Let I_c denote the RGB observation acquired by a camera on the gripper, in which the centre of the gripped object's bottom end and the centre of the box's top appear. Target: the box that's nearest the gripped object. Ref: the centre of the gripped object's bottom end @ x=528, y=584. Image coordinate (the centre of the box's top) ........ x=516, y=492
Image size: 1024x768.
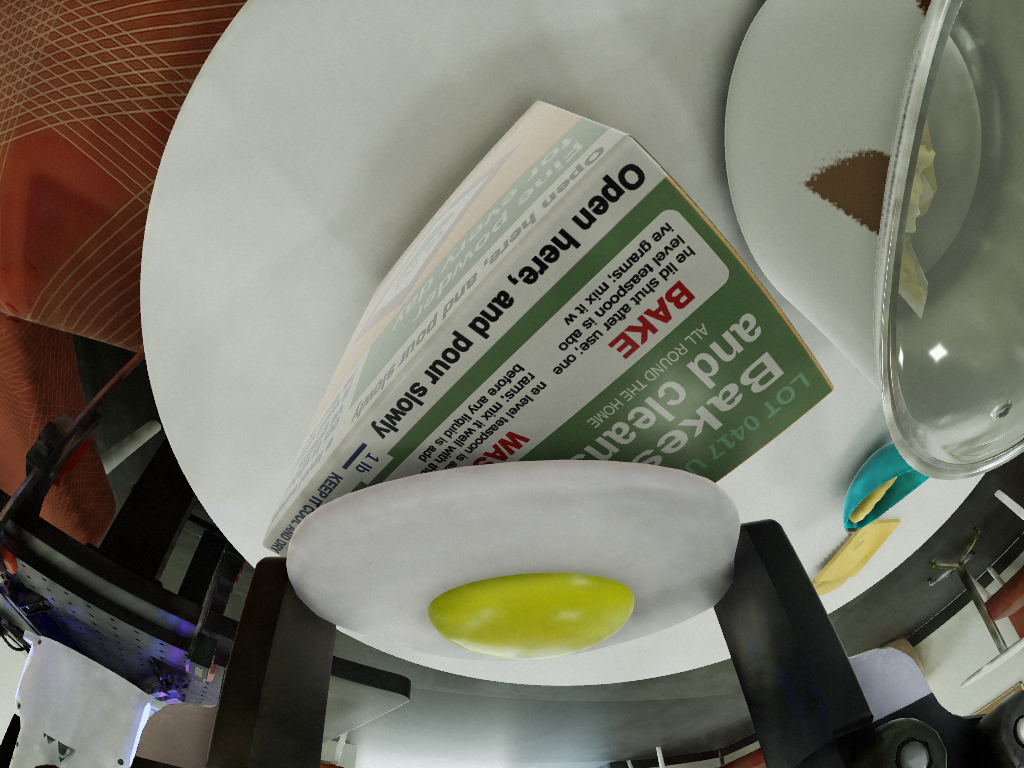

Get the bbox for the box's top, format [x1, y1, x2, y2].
[255, 125, 837, 639]

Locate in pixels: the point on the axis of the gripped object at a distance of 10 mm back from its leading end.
x=533, y=643

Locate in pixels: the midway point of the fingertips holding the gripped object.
x=519, y=560

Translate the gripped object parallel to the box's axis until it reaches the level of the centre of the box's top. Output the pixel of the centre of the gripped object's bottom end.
x=525, y=545

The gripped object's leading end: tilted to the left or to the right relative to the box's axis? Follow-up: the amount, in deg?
0.9 degrees left

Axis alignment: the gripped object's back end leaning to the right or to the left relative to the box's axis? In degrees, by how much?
0.9 degrees right

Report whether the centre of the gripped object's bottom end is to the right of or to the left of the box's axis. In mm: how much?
1 mm right

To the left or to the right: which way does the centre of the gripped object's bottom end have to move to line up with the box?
left

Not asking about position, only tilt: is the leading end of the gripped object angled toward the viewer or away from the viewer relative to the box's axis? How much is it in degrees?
8.5 degrees toward

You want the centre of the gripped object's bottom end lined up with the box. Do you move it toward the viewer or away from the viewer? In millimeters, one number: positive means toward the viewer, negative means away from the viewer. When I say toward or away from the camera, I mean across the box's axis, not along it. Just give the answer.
+13

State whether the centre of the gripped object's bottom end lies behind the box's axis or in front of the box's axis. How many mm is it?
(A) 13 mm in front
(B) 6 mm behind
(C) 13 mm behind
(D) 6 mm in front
C
